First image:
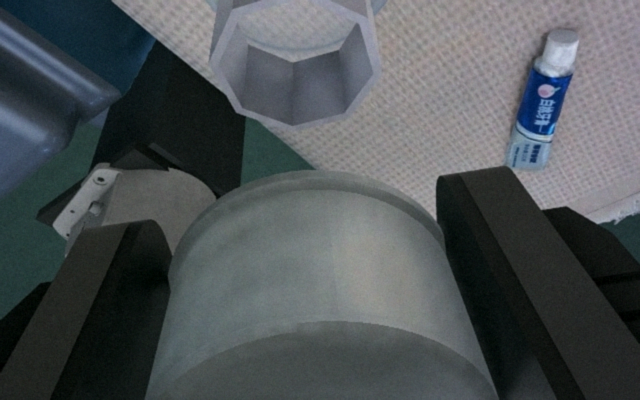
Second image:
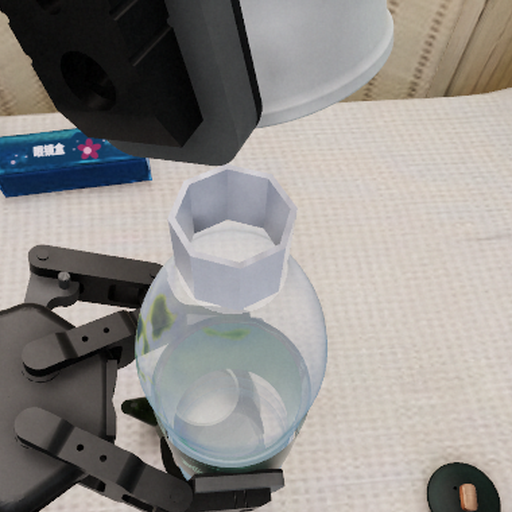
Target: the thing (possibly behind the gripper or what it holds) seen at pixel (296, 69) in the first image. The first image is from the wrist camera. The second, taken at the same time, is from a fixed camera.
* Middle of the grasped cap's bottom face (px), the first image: (313, 291)
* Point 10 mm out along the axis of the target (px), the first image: (297, 112)
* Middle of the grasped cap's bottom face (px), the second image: (270, 60)
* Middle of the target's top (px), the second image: (233, 213)
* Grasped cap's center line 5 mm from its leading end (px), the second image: (263, 24)
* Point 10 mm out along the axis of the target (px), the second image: (233, 179)
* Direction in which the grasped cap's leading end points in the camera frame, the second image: [0.23, 0.59, 0.77]
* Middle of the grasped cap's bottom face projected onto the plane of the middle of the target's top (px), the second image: (258, 219)
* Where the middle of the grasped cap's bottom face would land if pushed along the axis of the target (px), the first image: (307, 96)

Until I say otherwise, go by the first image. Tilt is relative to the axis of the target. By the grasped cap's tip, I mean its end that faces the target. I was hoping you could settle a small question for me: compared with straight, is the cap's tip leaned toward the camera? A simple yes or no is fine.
No

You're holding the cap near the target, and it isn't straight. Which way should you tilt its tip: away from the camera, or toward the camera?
toward

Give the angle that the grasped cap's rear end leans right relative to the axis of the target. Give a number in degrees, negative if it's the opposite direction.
1

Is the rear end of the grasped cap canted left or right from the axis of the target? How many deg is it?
Right, 1°

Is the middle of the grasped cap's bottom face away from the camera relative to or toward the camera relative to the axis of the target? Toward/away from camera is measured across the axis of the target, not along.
Away

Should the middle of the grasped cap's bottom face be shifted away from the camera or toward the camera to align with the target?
Toward

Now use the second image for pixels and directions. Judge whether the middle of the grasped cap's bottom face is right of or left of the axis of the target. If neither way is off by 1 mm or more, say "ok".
Right

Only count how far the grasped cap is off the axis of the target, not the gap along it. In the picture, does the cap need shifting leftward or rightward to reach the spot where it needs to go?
It needs shifting leftward.
